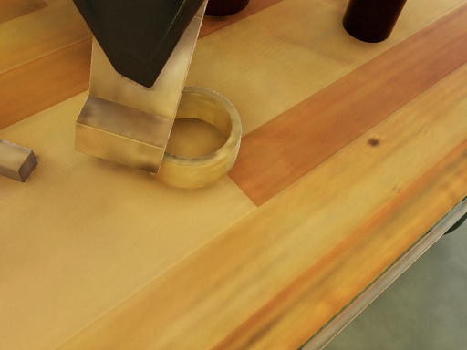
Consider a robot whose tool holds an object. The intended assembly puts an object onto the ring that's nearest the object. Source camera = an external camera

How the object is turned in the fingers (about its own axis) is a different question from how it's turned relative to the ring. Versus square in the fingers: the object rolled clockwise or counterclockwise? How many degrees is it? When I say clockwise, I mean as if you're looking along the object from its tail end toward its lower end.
0°

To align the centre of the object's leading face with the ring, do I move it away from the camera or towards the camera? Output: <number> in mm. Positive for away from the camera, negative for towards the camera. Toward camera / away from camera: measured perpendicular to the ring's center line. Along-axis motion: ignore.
7.7

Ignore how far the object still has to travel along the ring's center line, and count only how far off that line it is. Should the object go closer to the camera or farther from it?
Farther

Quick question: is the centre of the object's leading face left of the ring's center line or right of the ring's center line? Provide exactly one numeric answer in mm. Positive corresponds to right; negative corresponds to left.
-23.6

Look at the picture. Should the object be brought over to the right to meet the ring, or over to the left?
right

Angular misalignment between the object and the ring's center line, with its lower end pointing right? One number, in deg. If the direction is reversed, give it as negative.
-11

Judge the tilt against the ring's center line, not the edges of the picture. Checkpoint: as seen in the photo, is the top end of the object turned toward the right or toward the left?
right

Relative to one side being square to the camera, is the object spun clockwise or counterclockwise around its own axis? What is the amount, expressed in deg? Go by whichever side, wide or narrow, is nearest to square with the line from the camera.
clockwise, 8°

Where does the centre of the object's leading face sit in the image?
(127, 133)

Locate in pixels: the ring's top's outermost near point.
(193, 166)

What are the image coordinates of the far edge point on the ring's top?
(187, 85)

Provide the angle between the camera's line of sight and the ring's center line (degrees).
40°

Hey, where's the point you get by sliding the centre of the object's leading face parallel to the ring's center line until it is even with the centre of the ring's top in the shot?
(128, 140)
